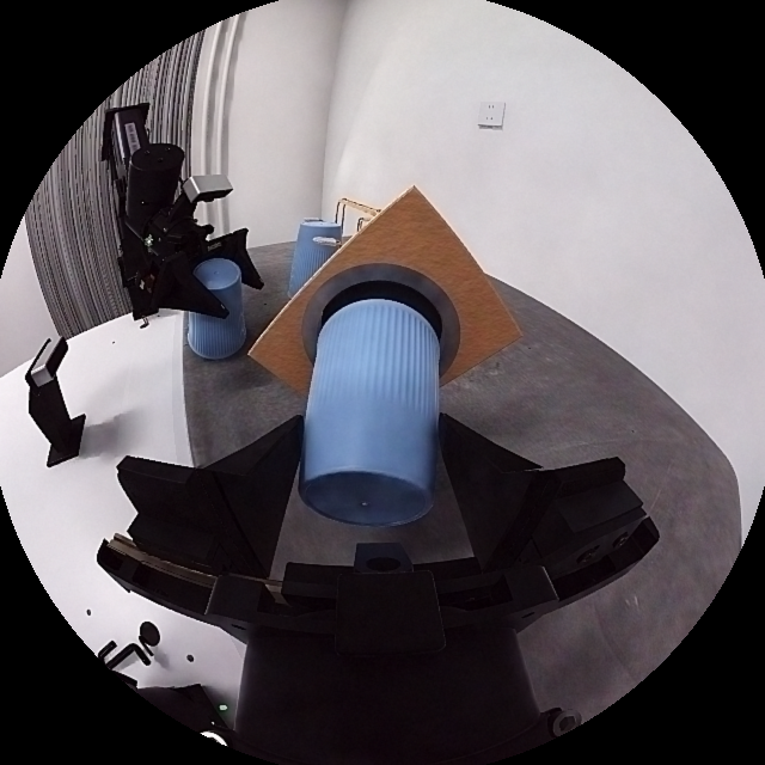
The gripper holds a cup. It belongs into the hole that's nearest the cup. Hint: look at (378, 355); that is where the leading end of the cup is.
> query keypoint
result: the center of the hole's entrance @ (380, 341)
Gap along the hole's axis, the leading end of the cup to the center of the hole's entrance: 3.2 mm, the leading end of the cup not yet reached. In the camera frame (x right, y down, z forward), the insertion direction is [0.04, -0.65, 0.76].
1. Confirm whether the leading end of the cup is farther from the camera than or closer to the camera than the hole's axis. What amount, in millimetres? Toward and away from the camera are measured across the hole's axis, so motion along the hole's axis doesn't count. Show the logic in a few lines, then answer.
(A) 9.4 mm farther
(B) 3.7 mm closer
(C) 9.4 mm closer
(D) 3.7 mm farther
Leading end at (378, 355), hole at (380, 341)
Gap along the axis ≈ 3.2 mm
Pushed straight in, it lands at (378, 352)
Its miss has a component of 11.4 px farther from the camera
Scale that way ≈ 1.21 px/mm
Offset = 11.4 / 1.21 = 9.4 mm
=> A
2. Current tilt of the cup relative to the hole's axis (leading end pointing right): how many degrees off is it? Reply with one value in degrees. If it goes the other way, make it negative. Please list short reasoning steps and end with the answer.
Leading end at (378, 355)
50 mm back along its center line: (373, 407)
If it were straight, that would be at (373, 408)
The difference has a component of 0.5 px left
At about 1.84 px/mm, that's 0.5 / 1.84 = 0.3 mm
Its back end leans asin(0.3 / 50) = 0° that way
=> 0
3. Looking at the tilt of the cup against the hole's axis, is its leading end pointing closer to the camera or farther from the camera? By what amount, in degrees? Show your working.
Leading end at (378, 355)
50 mm back along its center line: (373, 407)
If it were straight, that would be at (373, 408)
The difference has a component of 0.8 px closer to the camera
At about 1.26 px/mm, that's 0.8 / 1.26 = 0.6 mm
Its back end leans asin(0.6 / 50) = 1° that way, so its leading end points farther from the camera
=> farther, 1°
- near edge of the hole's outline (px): (385, 280)
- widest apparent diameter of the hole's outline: 128 px
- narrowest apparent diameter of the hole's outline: 108 px
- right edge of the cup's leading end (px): (438, 361)
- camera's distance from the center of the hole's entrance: 18.5 cm
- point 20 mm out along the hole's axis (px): (378, 359)
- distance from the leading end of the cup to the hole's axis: 9.4 mm
